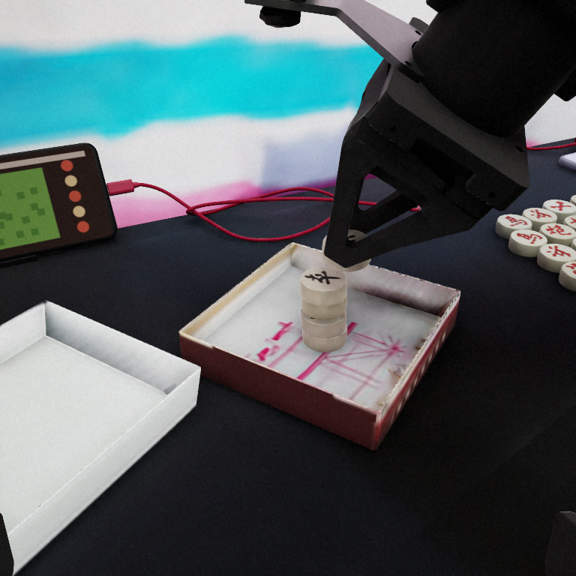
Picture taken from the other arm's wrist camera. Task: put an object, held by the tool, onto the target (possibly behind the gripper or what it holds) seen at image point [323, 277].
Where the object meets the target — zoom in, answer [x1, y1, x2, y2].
[280, 220, 450, 390]
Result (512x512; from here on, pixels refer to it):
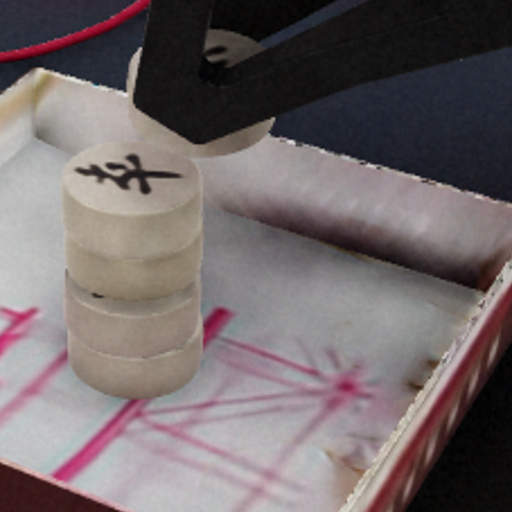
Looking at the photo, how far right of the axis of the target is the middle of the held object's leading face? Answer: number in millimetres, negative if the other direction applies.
12.2
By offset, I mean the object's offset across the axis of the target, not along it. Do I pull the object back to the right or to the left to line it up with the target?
left
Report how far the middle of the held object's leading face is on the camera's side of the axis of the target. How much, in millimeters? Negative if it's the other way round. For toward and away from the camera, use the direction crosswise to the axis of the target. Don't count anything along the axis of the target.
3.0
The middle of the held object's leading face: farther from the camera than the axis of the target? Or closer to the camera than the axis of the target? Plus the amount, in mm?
3.0 mm closer
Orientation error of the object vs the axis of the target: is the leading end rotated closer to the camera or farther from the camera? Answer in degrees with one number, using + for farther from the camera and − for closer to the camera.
7
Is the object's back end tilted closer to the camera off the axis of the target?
yes
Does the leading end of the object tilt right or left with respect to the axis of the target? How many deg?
2 deg right
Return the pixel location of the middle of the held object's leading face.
(201, 115)
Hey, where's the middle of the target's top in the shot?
(132, 174)
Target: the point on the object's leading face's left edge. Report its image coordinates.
(128, 113)
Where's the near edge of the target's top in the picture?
(129, 213)
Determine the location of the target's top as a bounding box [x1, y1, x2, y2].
[61, 138, 202, 213]
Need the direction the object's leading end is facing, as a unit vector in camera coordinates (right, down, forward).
[0.04, 0.77, 0.63]
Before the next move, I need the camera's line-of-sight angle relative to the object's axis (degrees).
54
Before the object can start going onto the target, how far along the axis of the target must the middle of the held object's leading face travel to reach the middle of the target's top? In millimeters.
15.2 mm
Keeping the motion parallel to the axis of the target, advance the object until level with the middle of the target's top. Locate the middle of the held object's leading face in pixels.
(197, 186)
